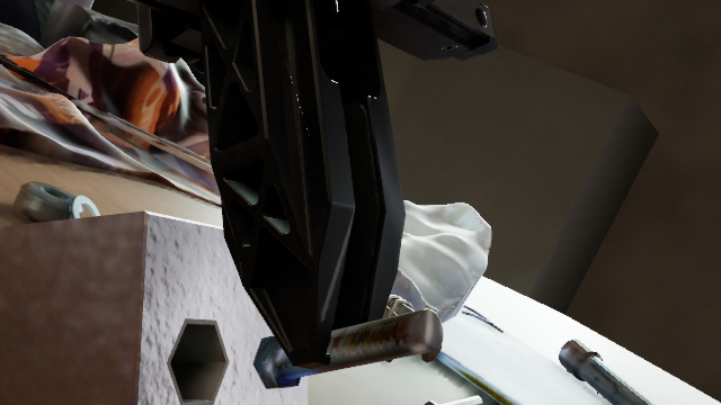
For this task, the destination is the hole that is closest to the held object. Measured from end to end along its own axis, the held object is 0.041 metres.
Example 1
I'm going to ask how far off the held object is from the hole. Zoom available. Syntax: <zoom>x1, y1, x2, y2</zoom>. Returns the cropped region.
<zoom>110, 35, 480, 405</zoom>
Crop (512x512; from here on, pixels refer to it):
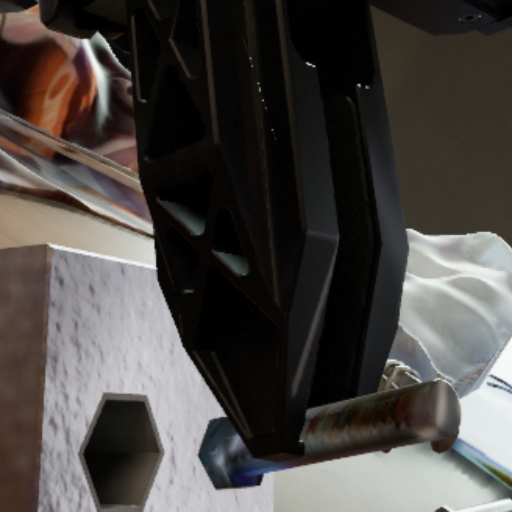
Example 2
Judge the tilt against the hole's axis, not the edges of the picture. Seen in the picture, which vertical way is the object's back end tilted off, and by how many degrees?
Up, 9°
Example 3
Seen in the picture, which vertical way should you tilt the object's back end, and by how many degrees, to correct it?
Down, 9°
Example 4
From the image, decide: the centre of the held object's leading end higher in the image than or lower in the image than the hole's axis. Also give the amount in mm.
0.0 mm
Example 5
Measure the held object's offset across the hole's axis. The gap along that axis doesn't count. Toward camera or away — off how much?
8.3 mm away from the camera.
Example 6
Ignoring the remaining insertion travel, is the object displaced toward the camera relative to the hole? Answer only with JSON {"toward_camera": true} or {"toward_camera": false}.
{"toward_camera": false}
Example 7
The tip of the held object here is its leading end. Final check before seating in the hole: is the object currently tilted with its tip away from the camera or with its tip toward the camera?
It is tilted with its tip 11° away from the camera.
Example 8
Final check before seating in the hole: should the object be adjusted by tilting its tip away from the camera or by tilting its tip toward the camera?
It should be adjusted by tilting its tip 11° toward the camera.
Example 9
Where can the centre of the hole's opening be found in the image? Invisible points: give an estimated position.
(123, 453)
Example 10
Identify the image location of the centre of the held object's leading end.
(225, 454)
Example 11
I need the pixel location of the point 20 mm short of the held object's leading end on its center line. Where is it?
(324, 433)
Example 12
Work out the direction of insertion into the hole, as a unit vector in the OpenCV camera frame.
[-0.87, 0.09, 0.49]
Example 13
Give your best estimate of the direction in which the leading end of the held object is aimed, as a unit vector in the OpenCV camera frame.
[-0.75, 0.27, 0.61]
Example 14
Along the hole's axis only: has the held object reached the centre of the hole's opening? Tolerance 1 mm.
no
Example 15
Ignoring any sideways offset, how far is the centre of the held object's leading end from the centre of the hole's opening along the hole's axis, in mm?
12.4 mm
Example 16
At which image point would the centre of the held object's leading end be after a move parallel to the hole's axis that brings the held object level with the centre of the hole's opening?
(159, 453)
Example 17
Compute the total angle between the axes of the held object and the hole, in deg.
14
